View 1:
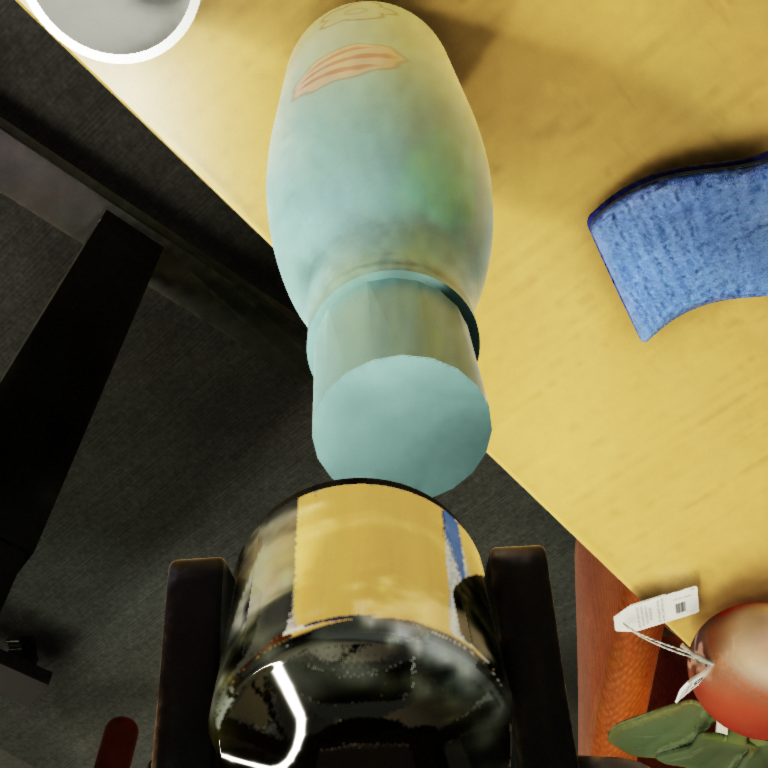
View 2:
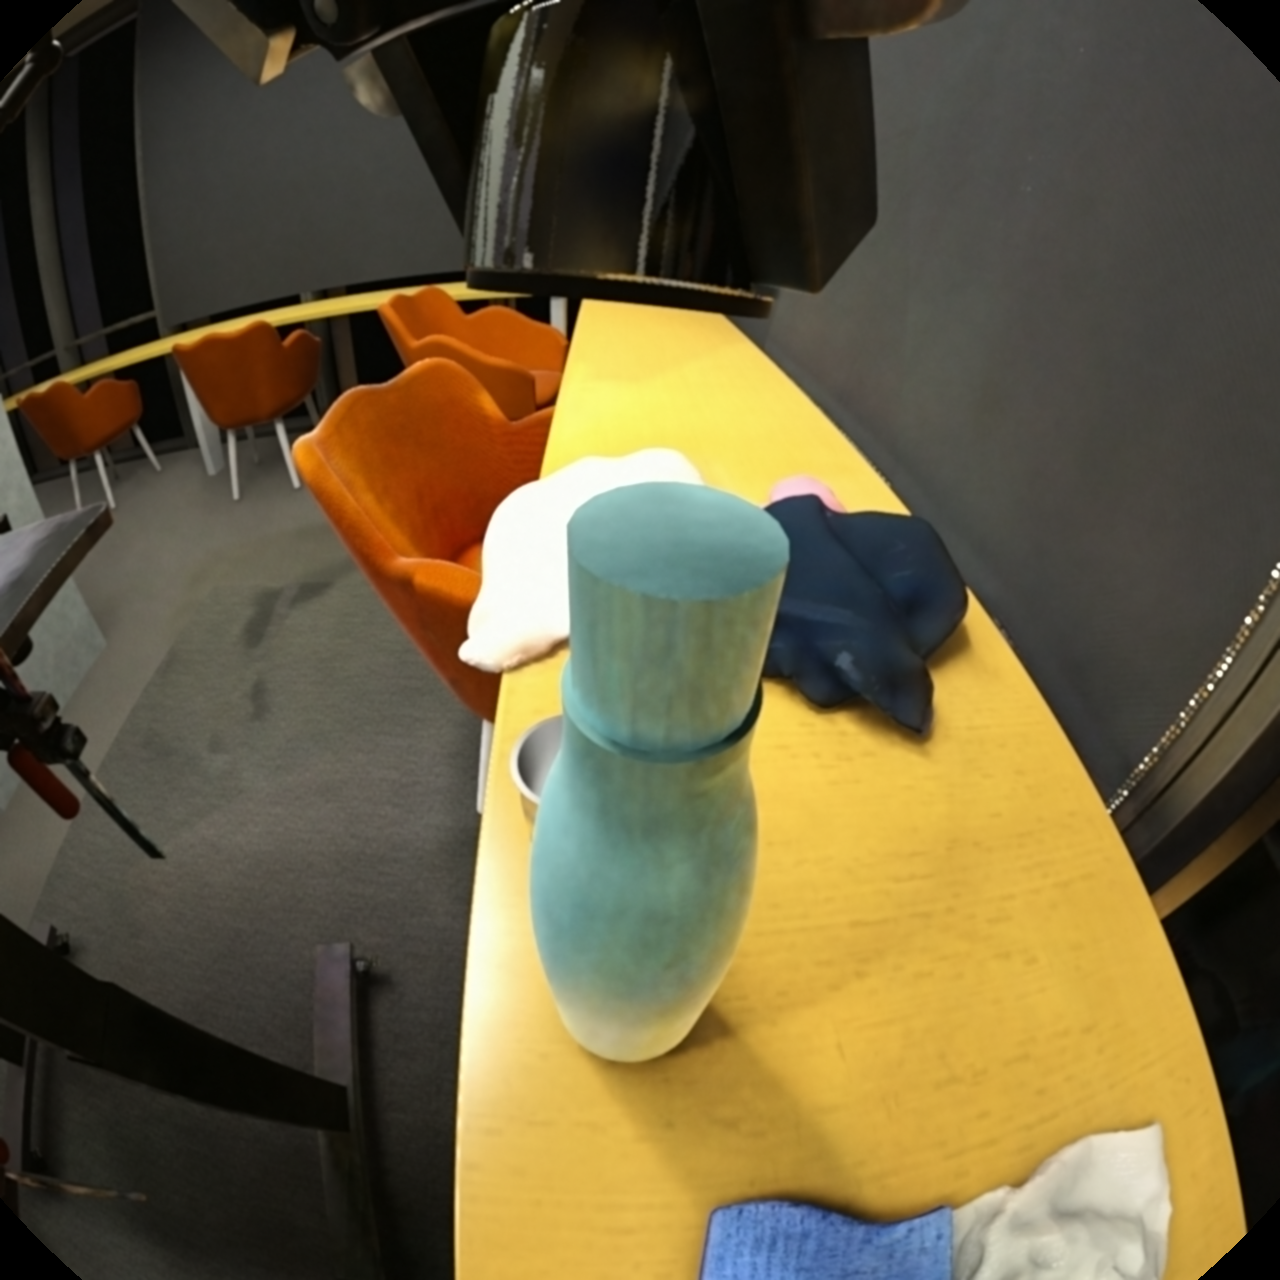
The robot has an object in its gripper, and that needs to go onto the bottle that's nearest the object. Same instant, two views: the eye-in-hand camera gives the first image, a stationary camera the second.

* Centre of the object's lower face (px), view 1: (358, 580)
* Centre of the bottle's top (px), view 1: (402, 433)
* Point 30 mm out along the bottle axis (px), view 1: (413, 546)
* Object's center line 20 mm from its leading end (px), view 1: (363, 674)
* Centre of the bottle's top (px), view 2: (678, 529)
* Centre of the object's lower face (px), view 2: (618, 296)
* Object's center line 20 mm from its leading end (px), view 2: (639, 140)
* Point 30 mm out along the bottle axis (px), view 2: (697, 317)
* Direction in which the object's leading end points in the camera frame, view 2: [-0.13, 0.79, 0.60]
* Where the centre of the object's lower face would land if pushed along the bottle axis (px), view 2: (612, 521)
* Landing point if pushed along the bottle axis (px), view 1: (356, 456)
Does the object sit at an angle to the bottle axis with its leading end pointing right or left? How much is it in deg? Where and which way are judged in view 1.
Left, 1°
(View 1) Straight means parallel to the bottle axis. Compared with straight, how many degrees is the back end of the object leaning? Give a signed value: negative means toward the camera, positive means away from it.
-6°
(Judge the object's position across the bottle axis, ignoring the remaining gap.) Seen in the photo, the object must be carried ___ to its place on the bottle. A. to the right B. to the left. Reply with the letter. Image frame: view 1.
A
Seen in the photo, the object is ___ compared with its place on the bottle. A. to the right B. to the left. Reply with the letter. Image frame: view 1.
B
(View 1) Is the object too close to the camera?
No.
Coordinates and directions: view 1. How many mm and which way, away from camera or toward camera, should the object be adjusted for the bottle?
4.4 mm toward the camera.
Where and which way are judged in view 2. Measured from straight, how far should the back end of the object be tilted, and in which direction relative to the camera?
4°, toward the camera
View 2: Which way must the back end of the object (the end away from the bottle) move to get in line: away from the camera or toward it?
Toward it
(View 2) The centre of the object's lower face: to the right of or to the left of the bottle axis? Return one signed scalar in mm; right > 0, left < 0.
-9.5
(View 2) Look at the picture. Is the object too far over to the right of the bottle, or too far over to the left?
left
